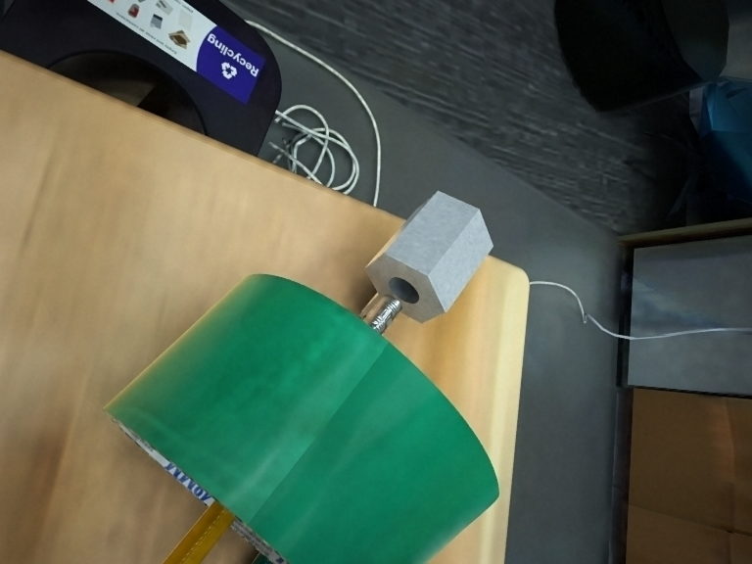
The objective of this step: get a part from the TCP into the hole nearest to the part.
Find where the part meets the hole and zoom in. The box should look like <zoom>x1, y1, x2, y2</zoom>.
<zoom>340, 250, 440, 350</zoom>
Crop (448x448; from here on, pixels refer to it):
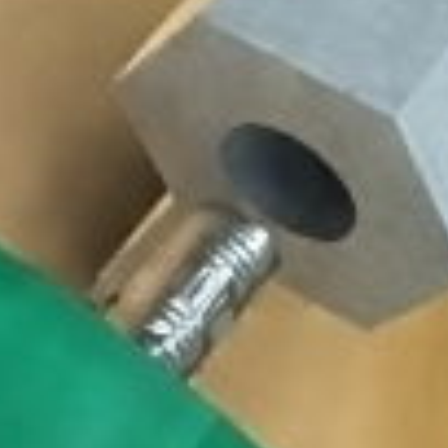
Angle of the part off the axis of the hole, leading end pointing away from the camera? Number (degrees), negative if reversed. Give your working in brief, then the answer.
Leading end at [235, 240]
10 mm back along its center line: [159, 333]
If it were straight, that would be at [160, 335]
The difference has a component of 0.9 px towards the camera
At about 6.08 px/mm, that's 0.9 / 6.08 = 0.1 mm
Its rear end leans asin(0.1 / 10) = 1° that way, so its leading end points away from the camera
Final answer: 1
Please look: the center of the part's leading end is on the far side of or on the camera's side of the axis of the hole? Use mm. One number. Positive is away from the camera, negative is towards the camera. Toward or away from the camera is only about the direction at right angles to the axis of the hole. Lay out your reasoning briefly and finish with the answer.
Leading end at [235, 240], hole at [286, 182]
Gap along the axis ≈ 7.7 mm
Pushed straight in, it lands at [290, 170]
Its miss has a component of 11.8 px towards the camera
Scale that way ≈ 6.77 px/mm
Offset = 11.8 / 6.77 = 1.7 mm
Final answer: -1.7
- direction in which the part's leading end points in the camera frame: [0.56, -0.65, 0.51]
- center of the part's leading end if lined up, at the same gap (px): [232, 251]
